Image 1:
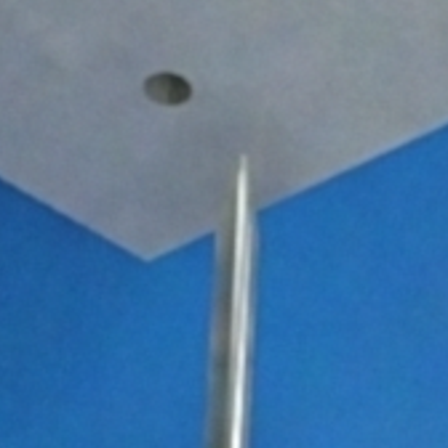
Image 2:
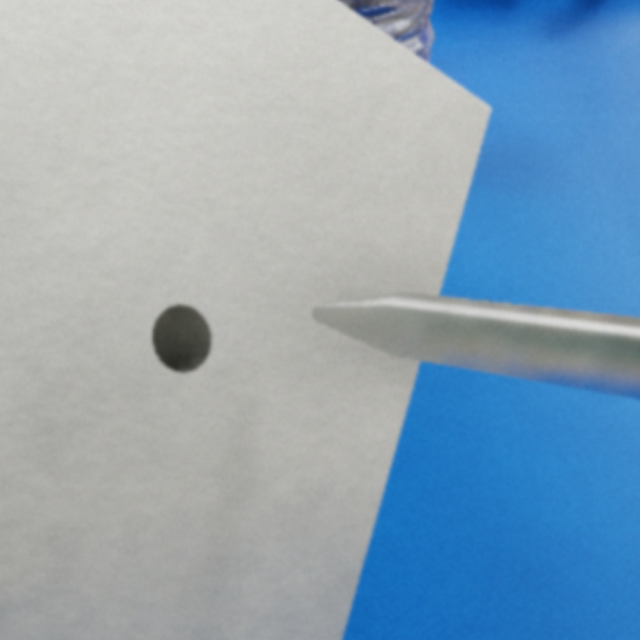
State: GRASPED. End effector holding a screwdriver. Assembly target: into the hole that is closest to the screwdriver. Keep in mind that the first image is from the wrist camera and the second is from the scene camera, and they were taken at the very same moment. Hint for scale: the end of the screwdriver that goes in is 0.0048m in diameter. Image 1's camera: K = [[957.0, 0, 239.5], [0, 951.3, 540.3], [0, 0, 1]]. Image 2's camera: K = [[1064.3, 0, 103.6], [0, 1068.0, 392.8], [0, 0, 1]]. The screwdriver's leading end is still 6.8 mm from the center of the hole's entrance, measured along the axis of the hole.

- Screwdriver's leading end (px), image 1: [241, 157]
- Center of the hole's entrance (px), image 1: [167, 89]
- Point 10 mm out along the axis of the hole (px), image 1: [162, 166]
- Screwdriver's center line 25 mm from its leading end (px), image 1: [228, 373]
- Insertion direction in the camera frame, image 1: [0.04, -0.97, 0.24]
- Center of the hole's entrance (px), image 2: [182, 338]
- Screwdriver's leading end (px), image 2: [318, 312]
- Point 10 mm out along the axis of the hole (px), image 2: [250, 327]
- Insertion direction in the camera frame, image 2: [-0.45, 0.04, 0.89]
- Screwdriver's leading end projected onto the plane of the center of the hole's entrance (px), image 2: [269, 321]
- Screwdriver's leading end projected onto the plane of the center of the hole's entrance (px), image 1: [243, 106]
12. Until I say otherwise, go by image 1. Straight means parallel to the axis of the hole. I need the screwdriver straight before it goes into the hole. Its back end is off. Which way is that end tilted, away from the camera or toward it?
Away from the camera.
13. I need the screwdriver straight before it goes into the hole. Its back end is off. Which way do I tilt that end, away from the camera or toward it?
Toward the camera.
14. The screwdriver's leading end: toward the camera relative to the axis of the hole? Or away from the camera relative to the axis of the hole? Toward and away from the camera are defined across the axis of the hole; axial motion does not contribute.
Away
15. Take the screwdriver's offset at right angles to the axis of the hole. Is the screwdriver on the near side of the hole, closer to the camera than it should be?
No
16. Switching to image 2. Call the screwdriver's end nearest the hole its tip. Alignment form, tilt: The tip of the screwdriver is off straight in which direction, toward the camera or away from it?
The tip is off straight by 3° toward the camera.
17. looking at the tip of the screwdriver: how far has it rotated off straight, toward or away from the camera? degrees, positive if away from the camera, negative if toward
-3°
